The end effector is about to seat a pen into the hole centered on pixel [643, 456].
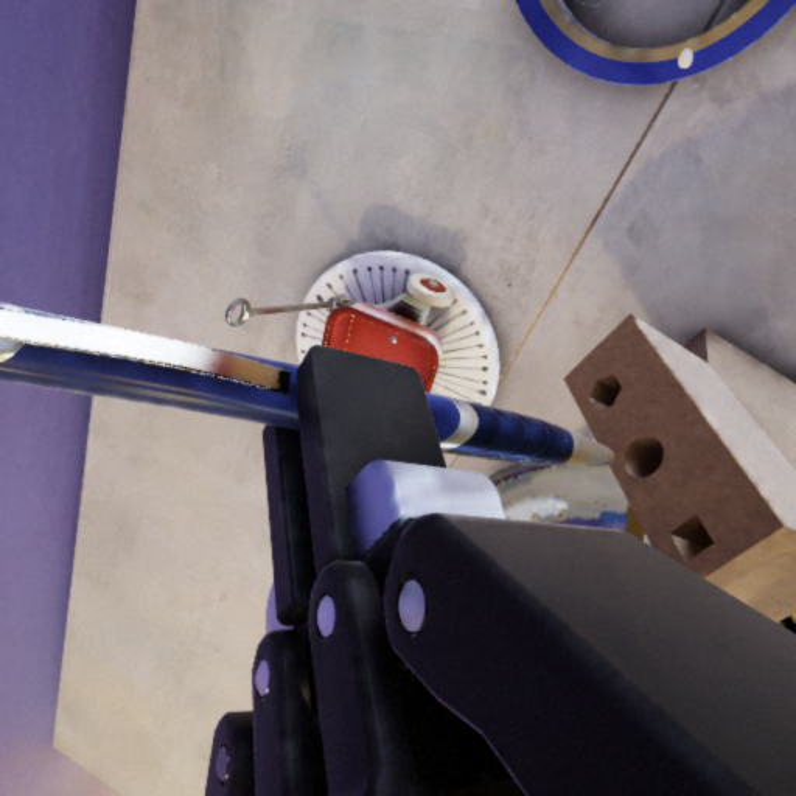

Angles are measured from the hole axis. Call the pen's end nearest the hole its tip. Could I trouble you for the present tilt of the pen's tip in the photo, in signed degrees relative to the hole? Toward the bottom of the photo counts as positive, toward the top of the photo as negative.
-10°

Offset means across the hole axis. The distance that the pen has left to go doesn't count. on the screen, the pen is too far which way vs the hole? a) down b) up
a

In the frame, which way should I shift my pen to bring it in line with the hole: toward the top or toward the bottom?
top

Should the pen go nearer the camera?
No
